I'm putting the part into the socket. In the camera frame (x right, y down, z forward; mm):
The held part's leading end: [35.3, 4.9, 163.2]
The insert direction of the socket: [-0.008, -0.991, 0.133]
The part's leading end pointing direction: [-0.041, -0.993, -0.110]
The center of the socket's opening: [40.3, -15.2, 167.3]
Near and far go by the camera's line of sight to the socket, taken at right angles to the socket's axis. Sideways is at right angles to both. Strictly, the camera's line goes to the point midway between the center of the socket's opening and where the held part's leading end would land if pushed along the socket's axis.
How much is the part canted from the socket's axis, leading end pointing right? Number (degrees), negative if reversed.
1

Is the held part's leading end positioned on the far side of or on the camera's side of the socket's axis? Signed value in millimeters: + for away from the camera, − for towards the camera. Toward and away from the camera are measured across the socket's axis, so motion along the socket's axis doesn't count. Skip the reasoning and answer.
-2.5

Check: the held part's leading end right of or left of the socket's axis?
Left

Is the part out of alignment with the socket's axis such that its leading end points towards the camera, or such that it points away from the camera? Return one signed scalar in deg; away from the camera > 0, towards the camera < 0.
-14
